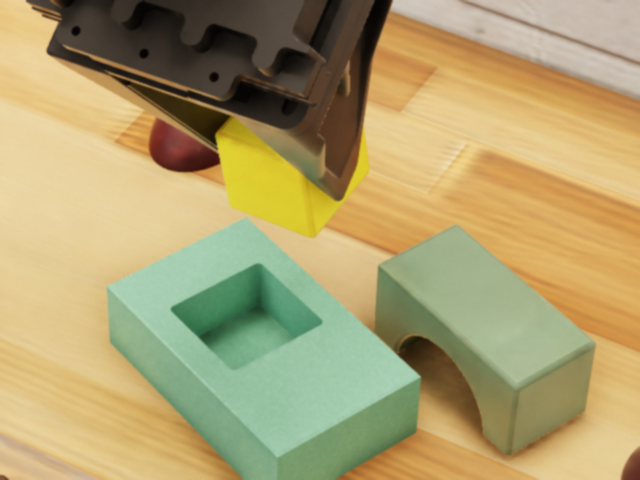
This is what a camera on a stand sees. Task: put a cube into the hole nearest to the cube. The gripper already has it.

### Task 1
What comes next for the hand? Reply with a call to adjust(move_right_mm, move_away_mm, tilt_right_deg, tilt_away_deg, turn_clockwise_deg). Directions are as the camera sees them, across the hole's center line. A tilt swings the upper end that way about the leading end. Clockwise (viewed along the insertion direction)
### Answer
adjust(-14.5, -15.3, 8, 3, 19)
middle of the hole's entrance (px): [246, 315]
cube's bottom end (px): [300, 190]
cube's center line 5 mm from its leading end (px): [298, 177]
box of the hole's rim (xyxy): [168, 261, 324, 371]
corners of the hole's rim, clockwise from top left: [168, 308], [259, 261], [324, 322], [232, 371]
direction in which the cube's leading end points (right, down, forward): [0.11, 0.68, 0.72]
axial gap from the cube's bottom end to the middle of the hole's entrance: 34.1 mm
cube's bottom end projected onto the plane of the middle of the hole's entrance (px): [297, 278]
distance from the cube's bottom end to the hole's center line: 21.1 mm
